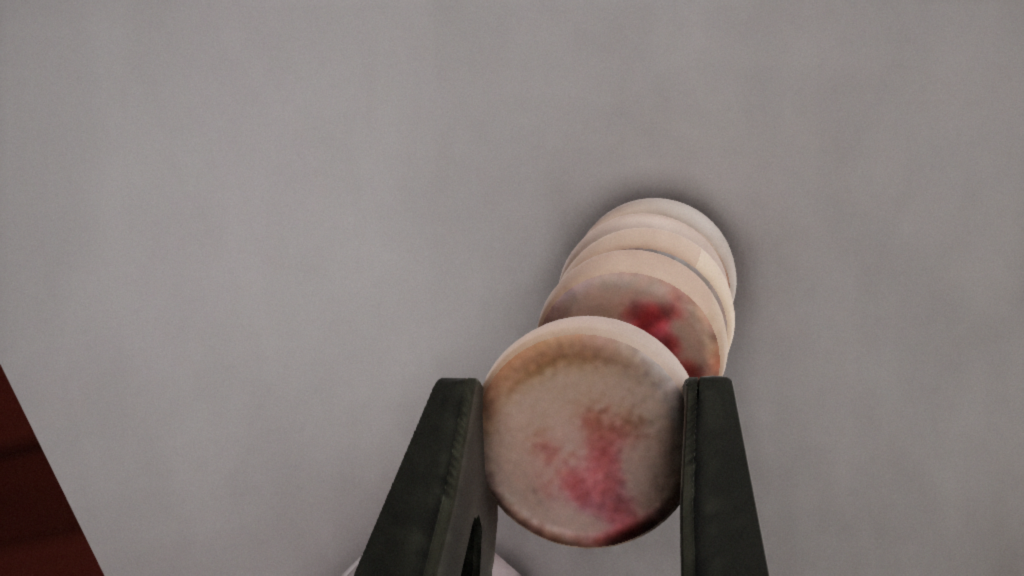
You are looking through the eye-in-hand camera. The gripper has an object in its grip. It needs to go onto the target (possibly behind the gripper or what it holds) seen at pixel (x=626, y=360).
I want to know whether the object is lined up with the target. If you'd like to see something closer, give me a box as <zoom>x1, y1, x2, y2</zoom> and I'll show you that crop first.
<zoom>420, 150, 840, 570</zoom>
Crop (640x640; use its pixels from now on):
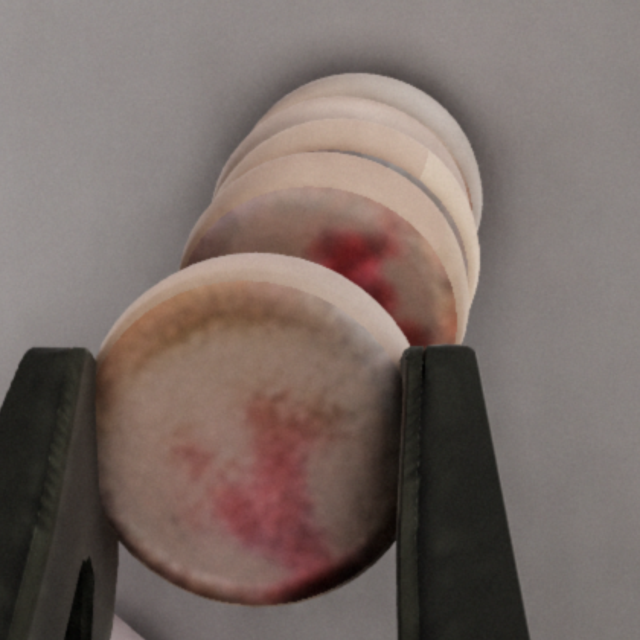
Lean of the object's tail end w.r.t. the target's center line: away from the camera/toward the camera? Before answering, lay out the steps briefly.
If it were straight, the object would be seen about 28° from end-on
It's seen about 17° from end-on
Its tail end leans 28 - 17 = 11° toward the camera, so its leading end points away from the camera
So: toward
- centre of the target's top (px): (314, 320)
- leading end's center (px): (261, 409)
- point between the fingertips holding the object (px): (252, 371)
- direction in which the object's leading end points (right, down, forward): [0.17, -0.17, 0.97]
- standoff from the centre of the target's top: 19.8 mm
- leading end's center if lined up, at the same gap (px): (285, 422)
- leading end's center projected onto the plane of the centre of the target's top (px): (293, 309)
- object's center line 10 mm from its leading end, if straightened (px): (242, 470)
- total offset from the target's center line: 2.1 mm
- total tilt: 11°
